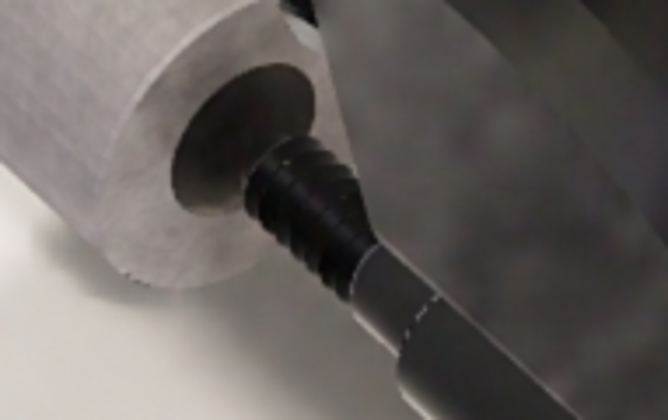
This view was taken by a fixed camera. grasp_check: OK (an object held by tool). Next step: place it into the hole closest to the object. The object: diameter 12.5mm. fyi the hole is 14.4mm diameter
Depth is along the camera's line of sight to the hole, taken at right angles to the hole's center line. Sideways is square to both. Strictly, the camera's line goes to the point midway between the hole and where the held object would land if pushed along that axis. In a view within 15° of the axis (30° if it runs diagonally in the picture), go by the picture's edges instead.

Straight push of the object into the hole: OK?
Yes. It's lined up and straight, so push it straight in.
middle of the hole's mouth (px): (243, 140)
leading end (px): (266, 162)
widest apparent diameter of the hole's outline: 182 px
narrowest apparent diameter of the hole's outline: 108 px
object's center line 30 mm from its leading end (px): (496, 371)
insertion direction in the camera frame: [-0.58, -0.55, 0.60]
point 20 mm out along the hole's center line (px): (397, 276)
